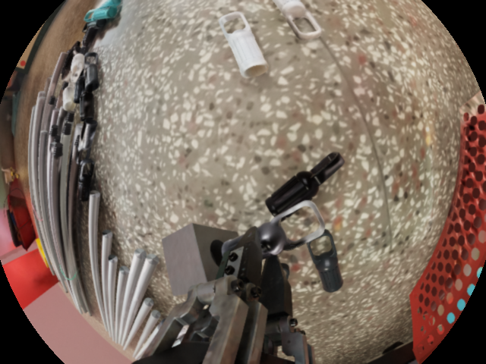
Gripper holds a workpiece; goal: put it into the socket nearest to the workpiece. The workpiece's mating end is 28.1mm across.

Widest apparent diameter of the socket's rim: 31 px
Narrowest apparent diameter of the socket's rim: 18 px
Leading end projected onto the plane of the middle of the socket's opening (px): [224, 258]
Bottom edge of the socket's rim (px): [227, 268]
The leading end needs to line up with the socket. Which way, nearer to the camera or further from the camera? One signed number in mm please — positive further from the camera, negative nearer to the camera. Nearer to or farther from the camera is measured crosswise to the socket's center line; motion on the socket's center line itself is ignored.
-1.9
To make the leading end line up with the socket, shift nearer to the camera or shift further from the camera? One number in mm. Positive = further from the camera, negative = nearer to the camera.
-1.9
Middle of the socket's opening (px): [221, 254]
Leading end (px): [231, 255]
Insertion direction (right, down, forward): [-0.83, 0.49, 0.28]
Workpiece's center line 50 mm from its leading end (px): [282, 233]
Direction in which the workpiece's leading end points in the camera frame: [-0.79, 0.51, 0.34]
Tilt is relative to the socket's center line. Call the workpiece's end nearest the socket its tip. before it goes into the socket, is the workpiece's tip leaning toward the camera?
no
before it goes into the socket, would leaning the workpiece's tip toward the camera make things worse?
no
